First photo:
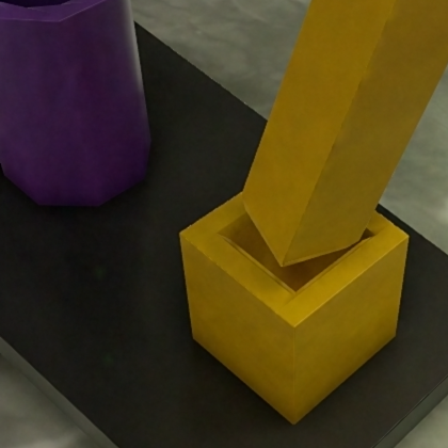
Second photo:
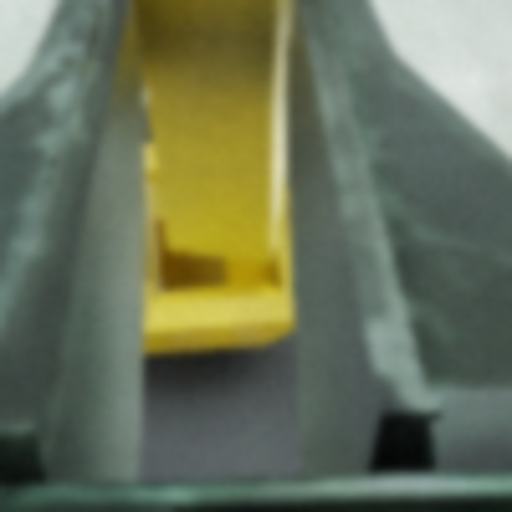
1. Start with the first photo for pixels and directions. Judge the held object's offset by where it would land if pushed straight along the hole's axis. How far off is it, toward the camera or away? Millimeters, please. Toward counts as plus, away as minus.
+2 mm
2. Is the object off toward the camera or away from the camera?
toward the camera
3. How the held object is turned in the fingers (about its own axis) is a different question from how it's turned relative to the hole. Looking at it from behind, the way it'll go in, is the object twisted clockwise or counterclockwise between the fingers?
clockwise
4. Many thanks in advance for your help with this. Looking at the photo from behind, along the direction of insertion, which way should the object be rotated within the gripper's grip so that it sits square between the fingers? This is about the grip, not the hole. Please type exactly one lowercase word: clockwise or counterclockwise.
counterclockwise
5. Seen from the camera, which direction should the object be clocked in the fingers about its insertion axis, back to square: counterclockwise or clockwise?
counterclockwise
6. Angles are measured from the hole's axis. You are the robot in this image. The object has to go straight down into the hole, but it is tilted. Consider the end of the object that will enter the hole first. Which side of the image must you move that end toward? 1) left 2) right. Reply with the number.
2
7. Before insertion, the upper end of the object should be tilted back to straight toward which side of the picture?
Left
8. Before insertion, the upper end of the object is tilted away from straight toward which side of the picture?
Right
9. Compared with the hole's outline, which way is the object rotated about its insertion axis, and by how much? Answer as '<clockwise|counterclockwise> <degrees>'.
clockwise 14.6
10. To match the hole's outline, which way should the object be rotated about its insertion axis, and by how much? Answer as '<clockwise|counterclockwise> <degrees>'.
counterclockwise 14.6
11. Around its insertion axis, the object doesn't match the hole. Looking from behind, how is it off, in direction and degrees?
Clockwise by 14.6°
